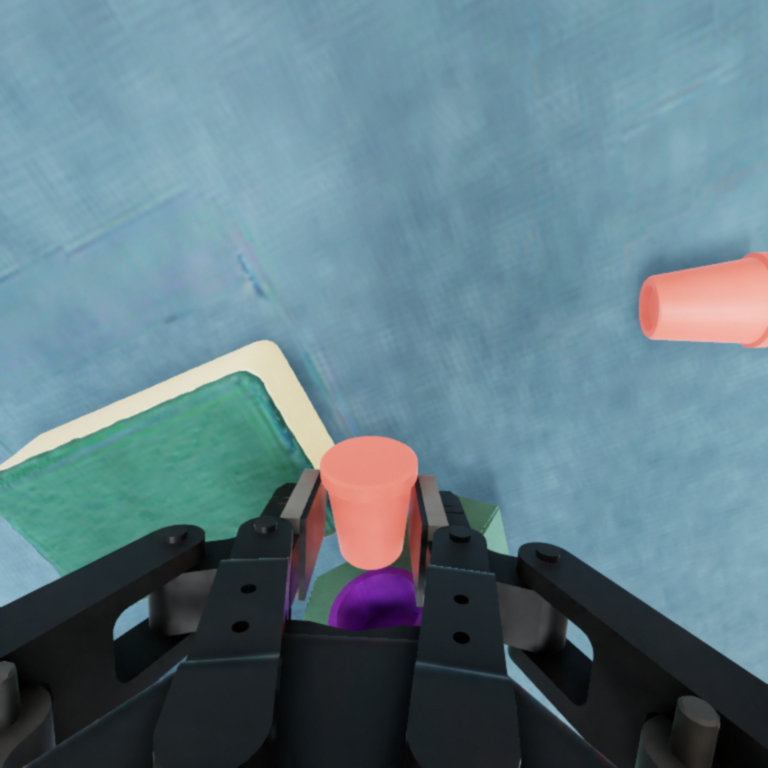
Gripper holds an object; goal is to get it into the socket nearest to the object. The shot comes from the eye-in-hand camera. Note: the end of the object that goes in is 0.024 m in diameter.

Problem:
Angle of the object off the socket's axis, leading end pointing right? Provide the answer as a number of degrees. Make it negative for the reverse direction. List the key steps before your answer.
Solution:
Leading end at (371, 547)
30 mm back along its center line: (369, 470)
If it were straight, that would be at (344, 474)
The difference has a component of 24.8 px right
At about 3.34 px/mm, that's 24.8 / 3.34 = 7.4 mm
Its back end leans asin(7.4 / 30) = 14° that way, so its leading end points left
Final answer: -14

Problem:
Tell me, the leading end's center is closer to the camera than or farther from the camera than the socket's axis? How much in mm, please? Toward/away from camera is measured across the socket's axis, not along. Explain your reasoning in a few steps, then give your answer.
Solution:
Leading end at (371, 547), socket at (378, 608)
Gap along the axis ≈ 14.2 mm
Pushed straight in, it lands at (383, 578)
Its miss has a component of 25.5 px farther from the camera
Scale that way ≈ 2.39 px/mm
Offset = 25.5 / 2.39 = 10.7 mm
Final answer: 10.7 mm farther

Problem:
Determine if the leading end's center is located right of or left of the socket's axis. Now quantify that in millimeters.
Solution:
5.0 mm right
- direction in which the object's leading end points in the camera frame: [0.01, 0.92, 0.40]
